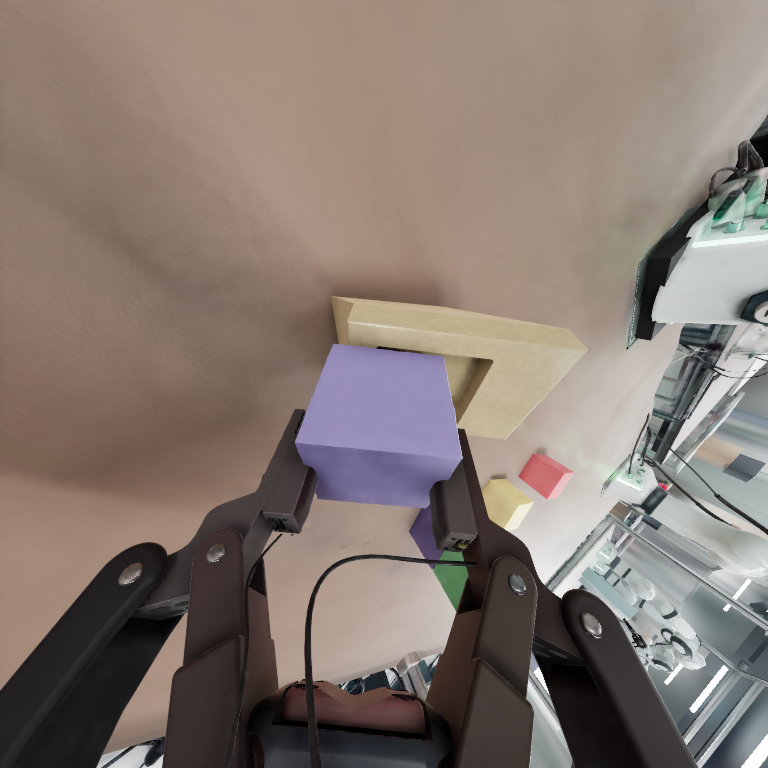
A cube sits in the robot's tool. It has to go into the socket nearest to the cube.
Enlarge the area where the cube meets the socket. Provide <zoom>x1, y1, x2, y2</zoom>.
<zoom>100, 190, 520, 610</zoom>
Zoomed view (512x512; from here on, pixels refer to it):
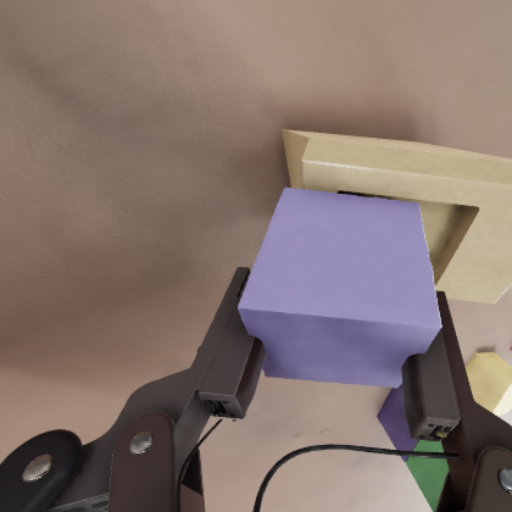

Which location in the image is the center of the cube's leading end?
(346, 239)

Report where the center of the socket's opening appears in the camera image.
(394, 245)

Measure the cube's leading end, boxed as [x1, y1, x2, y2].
[283, 185, 420, 278]

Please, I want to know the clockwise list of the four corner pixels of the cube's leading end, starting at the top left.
(283, 185), (420, 201), (392, 278), (291, 266)

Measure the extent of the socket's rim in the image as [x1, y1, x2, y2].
[329, 189, 481, 286]

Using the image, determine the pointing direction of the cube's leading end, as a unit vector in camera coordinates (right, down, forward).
[0.07, -0.71, 0.70]

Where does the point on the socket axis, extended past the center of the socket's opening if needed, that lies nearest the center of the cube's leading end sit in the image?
(394, 248)

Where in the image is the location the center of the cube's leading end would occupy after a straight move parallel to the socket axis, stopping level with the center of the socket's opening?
(346, 236)

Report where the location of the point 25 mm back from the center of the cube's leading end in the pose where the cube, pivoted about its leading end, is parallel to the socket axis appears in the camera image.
(342, 279)

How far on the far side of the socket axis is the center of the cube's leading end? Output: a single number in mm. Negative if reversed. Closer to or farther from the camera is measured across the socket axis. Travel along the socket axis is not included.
-6.2

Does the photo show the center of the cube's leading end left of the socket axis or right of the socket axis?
Left

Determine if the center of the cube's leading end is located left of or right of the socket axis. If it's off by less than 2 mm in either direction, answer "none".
Left

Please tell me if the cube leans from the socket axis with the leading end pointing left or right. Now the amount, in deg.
0°
